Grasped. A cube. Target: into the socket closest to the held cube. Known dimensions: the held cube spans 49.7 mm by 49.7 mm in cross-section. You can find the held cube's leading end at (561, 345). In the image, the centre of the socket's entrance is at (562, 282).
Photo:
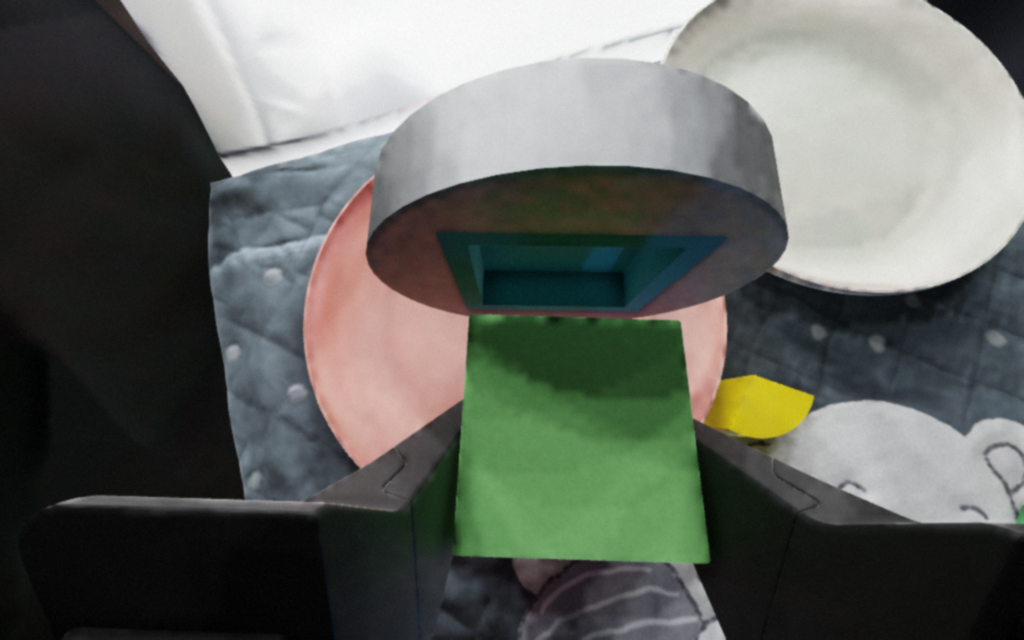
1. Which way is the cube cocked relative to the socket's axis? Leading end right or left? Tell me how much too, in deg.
0°
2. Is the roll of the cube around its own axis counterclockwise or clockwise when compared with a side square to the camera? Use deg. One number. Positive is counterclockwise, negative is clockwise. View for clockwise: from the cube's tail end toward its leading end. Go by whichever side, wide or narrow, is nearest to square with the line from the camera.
-8
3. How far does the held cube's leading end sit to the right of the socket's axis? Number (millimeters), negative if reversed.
-0.7
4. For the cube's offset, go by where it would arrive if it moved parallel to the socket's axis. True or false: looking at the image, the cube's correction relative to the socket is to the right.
True
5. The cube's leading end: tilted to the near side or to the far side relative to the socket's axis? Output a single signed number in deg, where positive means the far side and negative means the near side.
6
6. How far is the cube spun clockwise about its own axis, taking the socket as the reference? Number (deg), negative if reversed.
0
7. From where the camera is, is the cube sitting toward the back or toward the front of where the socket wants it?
back
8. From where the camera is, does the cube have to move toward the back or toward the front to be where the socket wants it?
front
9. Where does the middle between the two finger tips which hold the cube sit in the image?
(555, 418)
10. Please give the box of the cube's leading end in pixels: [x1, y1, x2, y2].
[469, 312, 681, 366]
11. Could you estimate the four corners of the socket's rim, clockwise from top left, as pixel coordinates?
(467, 244), (687, 248), (624, 307), (482, 304)
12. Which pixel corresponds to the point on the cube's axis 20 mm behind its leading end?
(562, 415)
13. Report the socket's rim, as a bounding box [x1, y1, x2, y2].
[467, 244, 687, 307]
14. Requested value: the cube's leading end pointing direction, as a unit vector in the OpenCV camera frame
[0.03, -0.94, 0.34]
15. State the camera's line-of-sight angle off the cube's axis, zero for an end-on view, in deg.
74°
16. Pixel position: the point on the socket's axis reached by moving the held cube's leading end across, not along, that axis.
(563, 342)
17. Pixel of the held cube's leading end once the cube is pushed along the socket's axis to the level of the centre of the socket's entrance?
(560, 287)
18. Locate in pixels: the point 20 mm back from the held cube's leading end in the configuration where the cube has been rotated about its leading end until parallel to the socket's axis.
(562, 415)
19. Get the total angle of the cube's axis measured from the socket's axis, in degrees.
6°
